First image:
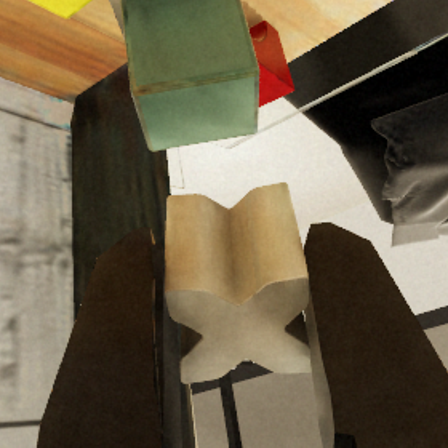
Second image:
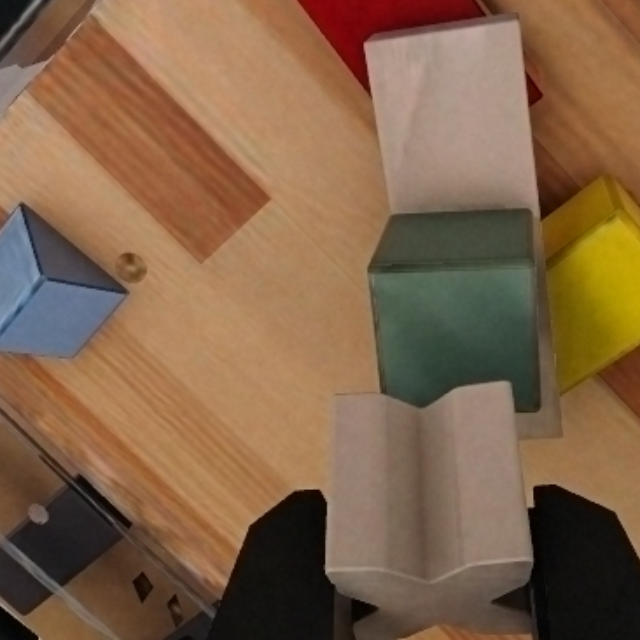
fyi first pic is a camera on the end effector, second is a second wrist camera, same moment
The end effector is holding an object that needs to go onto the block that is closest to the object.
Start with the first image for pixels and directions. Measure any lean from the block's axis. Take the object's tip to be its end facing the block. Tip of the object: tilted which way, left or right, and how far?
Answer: 4° to the right

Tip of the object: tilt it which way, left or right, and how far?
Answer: 4° to the left

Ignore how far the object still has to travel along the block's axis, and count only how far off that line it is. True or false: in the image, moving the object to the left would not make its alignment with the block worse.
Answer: True

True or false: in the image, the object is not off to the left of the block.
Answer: True

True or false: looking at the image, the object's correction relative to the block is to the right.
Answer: False

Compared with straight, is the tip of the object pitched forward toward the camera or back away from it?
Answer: The tip is pitched back away from the camera.

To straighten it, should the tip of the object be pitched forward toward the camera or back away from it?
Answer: The tip should be pitched forward toward the camera.

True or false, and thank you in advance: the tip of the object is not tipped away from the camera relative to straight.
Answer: False
